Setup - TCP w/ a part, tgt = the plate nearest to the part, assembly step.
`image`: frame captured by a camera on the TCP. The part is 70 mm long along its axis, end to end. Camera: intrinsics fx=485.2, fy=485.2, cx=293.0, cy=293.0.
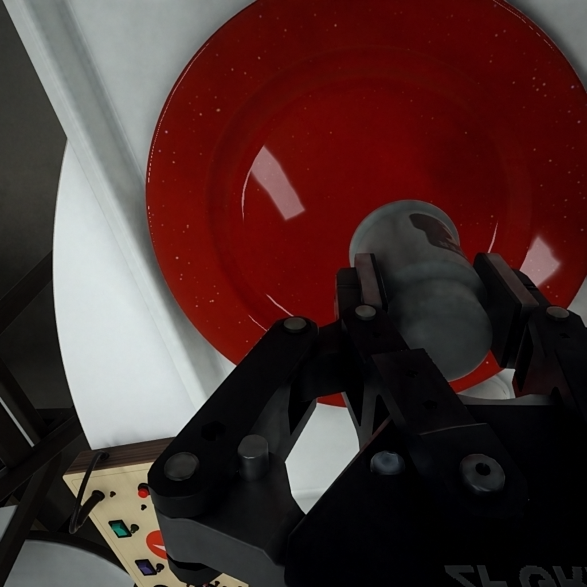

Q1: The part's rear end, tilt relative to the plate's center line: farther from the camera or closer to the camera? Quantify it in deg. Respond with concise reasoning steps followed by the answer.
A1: Leading end at [403, 251]
50 mm back along its center line: [428, 313]
If it were straight, that would be at [409, 307]
The difference has a component of 6.0 px farther from the camera
At about 2.71 px/mm, that's 6.0 / 2.71 = 2.2 mm
Its rear end leans asin(2.2 / 50) = 3° that way, so its leading end points closer to the camera
Answer: farther, 3°
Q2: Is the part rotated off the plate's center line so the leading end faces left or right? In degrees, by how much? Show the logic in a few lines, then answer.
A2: Leading end at [403, 251]
50 mm back along its center line: [428, 313]
If it were straight, that would be at [409, 307]
The difference has a component of 19.6 px right
At about 3.16 px/mm, that's 19.6 / 3.16 = 6.2 mm
Its rear end leans asin(6.2 / 50) = 7° that way, so its leading end points left
Answer: left, 7°
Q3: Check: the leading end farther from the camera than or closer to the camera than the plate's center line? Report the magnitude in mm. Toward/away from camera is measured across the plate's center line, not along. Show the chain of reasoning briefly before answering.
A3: Leading end at [403, 251], plate at [359, 226]
Gap along the axis ≈ 86.9 mm
Pushed straight in, it lands at [396, 195]
Its miss has a component of 30.9 px closer to the camera
Scale that way ≈ 1.65 px/mm
Offset = 30.9 / 1.65 = 18.7 mm
Answer: closer, 18.7 mm
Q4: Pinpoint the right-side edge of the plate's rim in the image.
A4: [526, 225]
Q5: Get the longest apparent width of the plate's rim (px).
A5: 321 px
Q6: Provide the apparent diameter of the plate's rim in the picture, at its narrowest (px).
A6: 304 px
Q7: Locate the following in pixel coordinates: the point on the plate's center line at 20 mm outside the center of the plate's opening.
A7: [358, 238]
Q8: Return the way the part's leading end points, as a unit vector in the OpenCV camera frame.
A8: [0.03, -0.48, 0.88]
